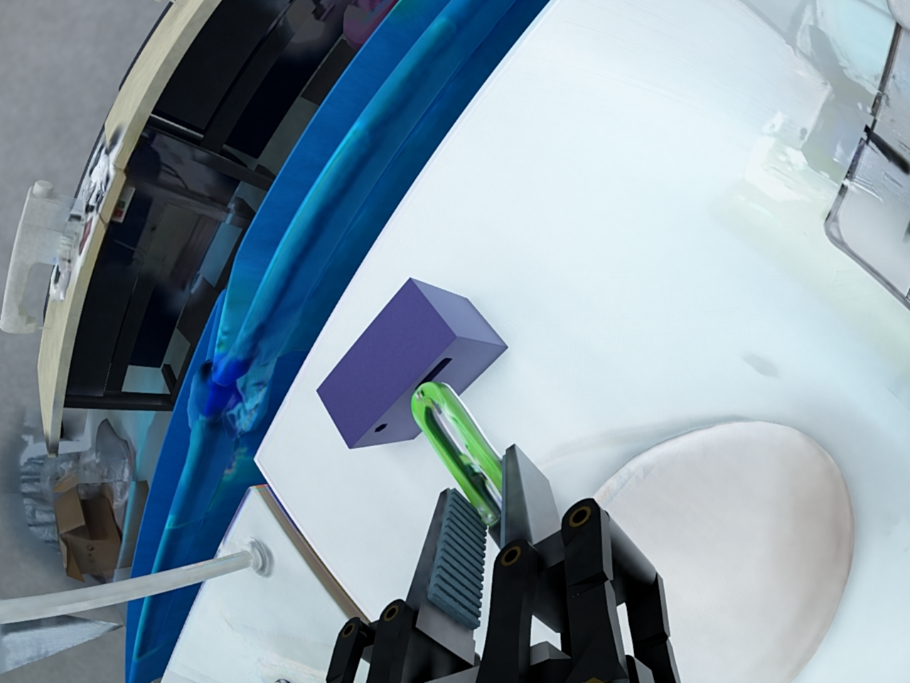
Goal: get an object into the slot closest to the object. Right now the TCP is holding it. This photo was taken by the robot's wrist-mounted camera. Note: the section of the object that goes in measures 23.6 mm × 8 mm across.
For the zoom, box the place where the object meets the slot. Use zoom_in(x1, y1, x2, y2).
zoom_in(300, 280, 530, 510)
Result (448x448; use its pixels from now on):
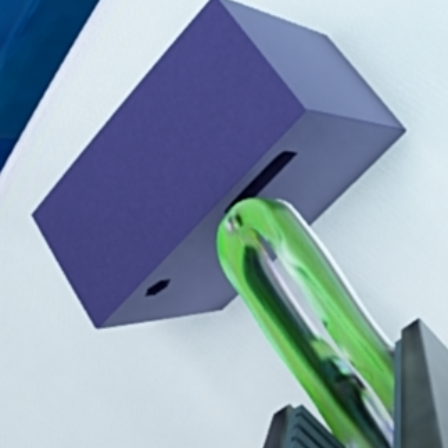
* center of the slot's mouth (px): (259, 183)
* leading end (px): (237, 210)
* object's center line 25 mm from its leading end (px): (293, 294)
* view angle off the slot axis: 68 deg
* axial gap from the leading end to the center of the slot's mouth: 6.3 mm
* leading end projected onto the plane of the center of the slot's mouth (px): (223, 190)

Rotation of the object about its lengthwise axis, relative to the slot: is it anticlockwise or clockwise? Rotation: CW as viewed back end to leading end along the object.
anticlockwise

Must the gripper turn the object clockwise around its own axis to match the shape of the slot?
yes

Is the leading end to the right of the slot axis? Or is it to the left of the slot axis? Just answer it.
left

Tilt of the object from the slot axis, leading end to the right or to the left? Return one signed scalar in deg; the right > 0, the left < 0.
1

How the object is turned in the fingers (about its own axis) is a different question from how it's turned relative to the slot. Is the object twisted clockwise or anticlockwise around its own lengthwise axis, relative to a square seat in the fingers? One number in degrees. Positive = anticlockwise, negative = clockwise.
10

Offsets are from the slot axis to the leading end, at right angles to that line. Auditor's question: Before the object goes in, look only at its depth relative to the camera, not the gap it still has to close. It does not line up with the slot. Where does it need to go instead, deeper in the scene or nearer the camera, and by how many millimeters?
Deeper in the scene, 9.9 mm

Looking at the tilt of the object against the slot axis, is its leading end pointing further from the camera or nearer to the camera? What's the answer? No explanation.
further
